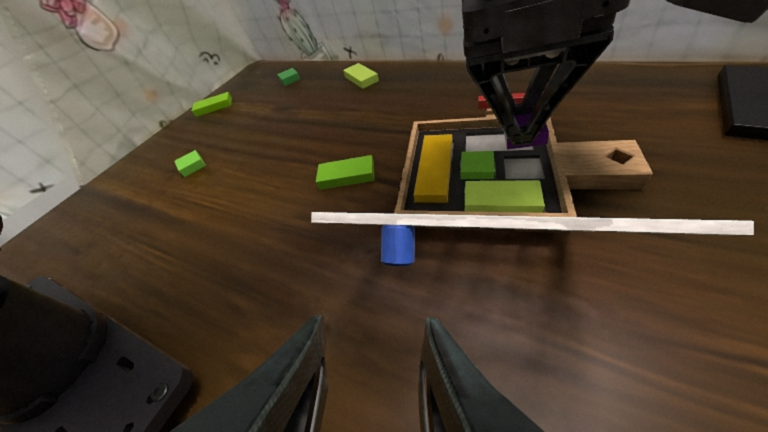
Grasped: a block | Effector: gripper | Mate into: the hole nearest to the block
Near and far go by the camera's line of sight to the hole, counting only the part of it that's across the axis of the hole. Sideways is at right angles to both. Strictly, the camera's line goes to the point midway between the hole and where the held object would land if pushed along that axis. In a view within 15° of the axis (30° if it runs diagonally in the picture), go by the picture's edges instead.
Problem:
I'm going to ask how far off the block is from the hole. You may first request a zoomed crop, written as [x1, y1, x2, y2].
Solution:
[460, 110, 560, 210]
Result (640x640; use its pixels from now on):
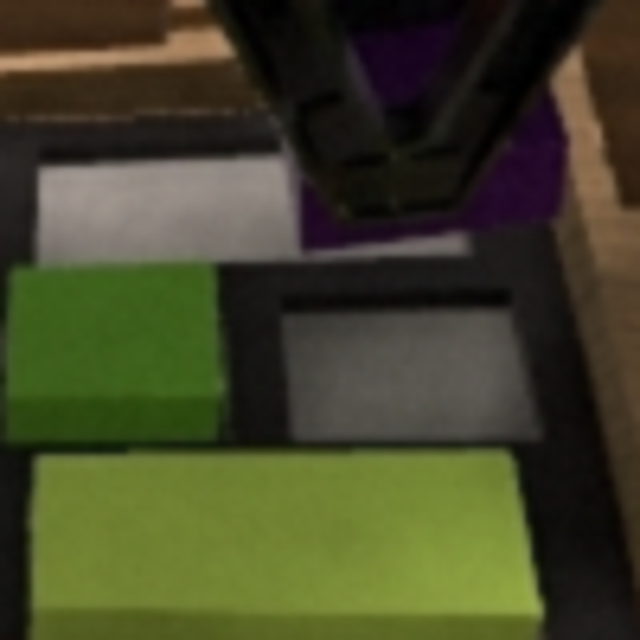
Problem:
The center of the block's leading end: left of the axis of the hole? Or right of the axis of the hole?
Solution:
Left
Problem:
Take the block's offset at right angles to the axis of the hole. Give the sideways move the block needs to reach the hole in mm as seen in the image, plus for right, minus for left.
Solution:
+3.6 mm
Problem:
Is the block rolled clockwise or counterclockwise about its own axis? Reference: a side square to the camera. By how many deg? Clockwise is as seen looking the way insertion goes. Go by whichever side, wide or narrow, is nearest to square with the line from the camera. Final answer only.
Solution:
Counterclockwise, 9.0°
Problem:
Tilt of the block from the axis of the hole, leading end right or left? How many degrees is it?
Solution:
Right, 5.8°
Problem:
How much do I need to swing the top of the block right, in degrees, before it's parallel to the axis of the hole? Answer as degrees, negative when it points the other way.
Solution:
5.8
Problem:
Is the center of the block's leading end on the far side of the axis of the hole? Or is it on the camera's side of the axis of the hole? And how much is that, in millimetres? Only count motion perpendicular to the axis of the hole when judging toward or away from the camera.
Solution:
Camera's side, 6.6 mm
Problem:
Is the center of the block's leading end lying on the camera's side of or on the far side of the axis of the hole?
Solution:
Camera's side
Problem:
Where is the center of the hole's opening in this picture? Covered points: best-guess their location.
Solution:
(405, 362)
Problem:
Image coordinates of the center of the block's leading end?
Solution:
(411, 168)
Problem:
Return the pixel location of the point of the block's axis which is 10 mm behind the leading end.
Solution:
(414, 96)
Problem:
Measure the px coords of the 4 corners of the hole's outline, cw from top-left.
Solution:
(278, 293), (514, 286), (545, 439), (291, 441)
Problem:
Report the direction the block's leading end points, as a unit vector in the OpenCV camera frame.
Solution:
[0.29, 0.64, 0.72]
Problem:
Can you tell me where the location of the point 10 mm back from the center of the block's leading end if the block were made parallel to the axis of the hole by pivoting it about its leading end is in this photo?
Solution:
(424, 94)
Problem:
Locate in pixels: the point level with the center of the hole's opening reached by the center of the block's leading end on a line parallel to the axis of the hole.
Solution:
(369, 392)
